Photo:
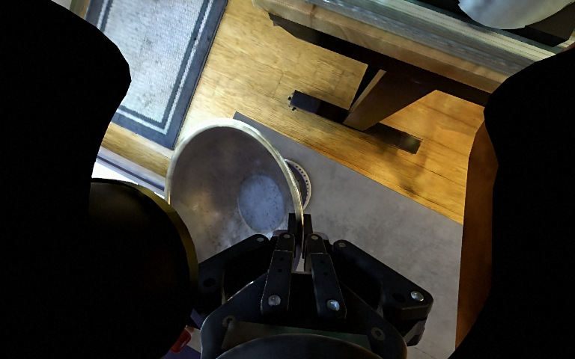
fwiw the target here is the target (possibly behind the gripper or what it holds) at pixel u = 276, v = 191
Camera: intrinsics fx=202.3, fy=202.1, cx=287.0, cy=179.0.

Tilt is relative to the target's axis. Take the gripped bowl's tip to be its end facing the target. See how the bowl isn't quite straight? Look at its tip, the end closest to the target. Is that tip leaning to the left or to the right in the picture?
Right

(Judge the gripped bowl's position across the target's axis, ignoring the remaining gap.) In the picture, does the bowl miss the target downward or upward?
It misses downward in the picture.

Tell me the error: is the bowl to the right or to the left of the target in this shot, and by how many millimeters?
To the left, 17.8 millimeters

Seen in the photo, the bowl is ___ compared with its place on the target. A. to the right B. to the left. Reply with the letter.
B

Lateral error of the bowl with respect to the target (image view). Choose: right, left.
Left
